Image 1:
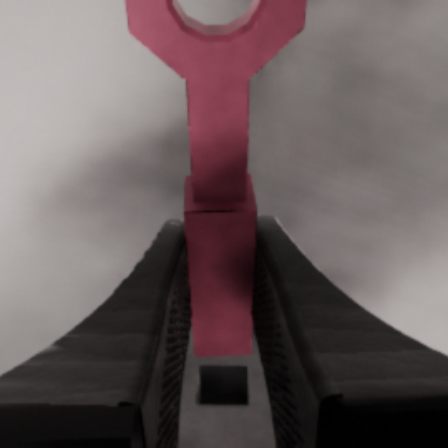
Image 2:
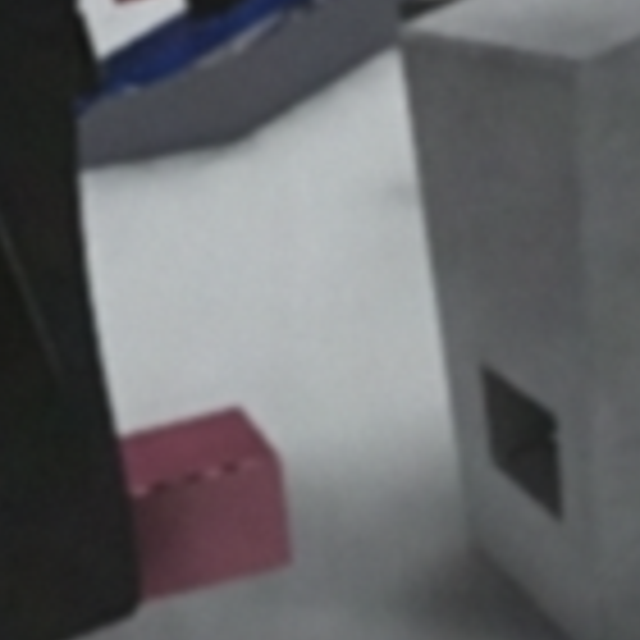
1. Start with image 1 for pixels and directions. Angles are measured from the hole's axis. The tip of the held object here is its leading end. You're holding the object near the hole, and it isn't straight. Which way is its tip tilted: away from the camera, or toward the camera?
away
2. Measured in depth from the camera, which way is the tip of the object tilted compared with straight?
Away from the camera
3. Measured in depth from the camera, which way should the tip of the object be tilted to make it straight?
Toward the camera
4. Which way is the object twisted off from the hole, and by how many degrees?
Counterclockwise, 3°
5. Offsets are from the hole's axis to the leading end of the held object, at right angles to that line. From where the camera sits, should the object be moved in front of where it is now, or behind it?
behind
